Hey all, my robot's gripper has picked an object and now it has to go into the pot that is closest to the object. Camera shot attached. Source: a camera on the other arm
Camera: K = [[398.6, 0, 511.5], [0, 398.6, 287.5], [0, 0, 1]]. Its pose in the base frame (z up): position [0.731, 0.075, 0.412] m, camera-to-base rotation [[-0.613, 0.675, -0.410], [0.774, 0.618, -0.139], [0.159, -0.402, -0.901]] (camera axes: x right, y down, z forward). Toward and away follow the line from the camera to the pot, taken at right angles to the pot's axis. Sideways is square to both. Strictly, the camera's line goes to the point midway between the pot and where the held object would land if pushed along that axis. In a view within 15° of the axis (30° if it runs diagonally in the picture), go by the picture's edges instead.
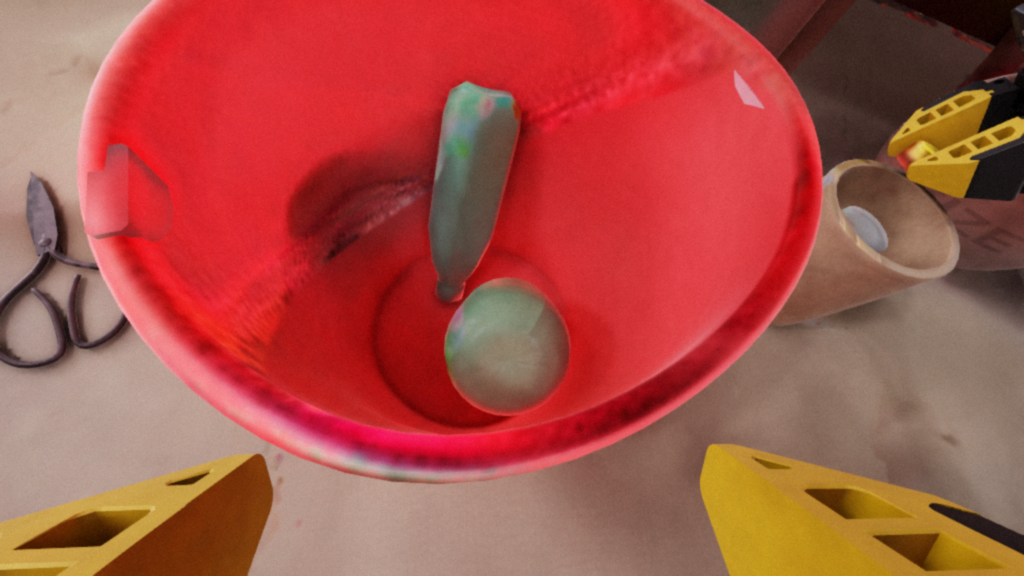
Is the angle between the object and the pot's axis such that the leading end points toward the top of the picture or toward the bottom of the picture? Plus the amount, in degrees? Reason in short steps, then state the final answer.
Leading end at (911, 167)
10 mm back along its center line: (924, 158)
If it were straight, that would be at (923, 159)
The difference has a component of 0.3 px toward the top of the picture
At about 1.27 px/mm, that's 0.3 / 1.27 = 0.2 mm
Its back end leans asin(0.2 / 10) = 1° that way, so its leading end points toward the bottom of the picture
=> 1° down

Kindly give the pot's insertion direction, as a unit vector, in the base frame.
[0.00, 0.00, -1.00]

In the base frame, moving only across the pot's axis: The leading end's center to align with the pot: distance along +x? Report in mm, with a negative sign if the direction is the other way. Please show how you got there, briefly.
Move toward the bottom of the picture ≈ 27.0 mm, along [0.37, 0.93, 0.00]
Move to the far side ≈ -10.6 mm, along [-0.93, 0.37, 0.00]
x: 27.0 × 0.37 + -10.6 × -0.93 = 19.8 mm
=> +19.8

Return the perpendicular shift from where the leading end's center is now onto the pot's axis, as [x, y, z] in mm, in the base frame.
[19.9, 21.1, 0.0]

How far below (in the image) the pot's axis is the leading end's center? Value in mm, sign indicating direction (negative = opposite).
-27.0

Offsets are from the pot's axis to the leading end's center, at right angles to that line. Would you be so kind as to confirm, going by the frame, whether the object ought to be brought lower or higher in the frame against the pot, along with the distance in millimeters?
Lower, 27.0 mm

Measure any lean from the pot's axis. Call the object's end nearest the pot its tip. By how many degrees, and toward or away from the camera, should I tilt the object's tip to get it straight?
13 degrees, away from the camera.

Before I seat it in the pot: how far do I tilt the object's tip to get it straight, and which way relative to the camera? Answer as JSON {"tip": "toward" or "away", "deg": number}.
{"tip": "away", "deg": 13}

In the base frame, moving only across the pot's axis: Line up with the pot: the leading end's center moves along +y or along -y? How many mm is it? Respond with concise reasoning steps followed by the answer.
Move toward the bottom of the picture ≈ 27.0 mm, along [0.37, 0.93, 0.00]
Move to the far side ≈ -10.6 mm, along [-0.93, 0.37, 0.00]
y: 27.0 × 0.93 + -10.6 × 0.37 = 21.2 mm
=> 21.2 mm +y

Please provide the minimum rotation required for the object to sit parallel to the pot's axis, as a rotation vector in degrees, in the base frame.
[3, 12, 0]

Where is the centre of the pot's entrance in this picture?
(894, 214)

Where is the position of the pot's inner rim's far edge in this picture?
(926, 194)

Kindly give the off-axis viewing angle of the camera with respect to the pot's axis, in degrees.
61

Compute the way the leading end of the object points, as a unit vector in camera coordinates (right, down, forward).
[-0.33, 0.50, 0.80]

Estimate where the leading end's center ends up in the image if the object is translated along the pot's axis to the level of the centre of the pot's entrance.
(878, 187)
